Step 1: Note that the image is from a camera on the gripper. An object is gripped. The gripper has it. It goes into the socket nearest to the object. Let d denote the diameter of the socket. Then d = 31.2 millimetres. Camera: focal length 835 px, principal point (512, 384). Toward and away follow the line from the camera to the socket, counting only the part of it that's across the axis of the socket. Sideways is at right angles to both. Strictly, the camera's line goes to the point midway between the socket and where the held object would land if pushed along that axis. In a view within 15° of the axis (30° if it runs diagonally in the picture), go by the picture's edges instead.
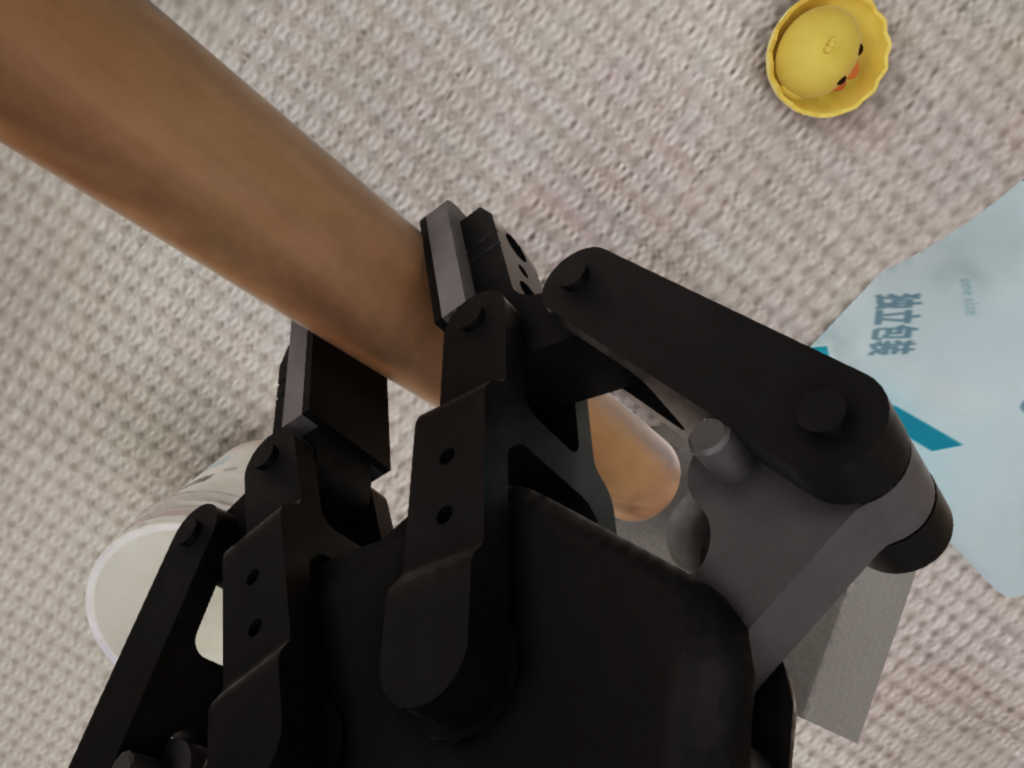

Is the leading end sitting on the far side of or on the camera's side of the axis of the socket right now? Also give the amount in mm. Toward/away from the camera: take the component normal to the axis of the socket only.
Far side, 11 mm

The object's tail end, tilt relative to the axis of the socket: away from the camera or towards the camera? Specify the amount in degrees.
Towards, 10°

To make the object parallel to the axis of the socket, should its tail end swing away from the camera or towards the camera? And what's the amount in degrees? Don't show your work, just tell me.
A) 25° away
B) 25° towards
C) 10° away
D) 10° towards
C

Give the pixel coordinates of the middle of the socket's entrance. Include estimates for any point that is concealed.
(708, 529)

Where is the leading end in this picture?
(638, 477)

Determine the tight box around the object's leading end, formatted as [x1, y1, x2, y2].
[598, 435, 681, 522]

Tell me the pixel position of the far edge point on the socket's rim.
(676, 506)

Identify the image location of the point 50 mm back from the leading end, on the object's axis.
(563, 423)

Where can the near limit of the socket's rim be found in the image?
(743, 553)

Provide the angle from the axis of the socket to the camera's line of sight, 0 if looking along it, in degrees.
34°

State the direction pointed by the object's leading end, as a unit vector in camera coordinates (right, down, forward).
[0.52, 0.38, 0.76]

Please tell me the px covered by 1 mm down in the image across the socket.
3.0

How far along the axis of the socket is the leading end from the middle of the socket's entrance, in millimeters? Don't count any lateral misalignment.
30 mm

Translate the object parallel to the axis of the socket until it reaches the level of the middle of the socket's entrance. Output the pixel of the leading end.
(686, 511)
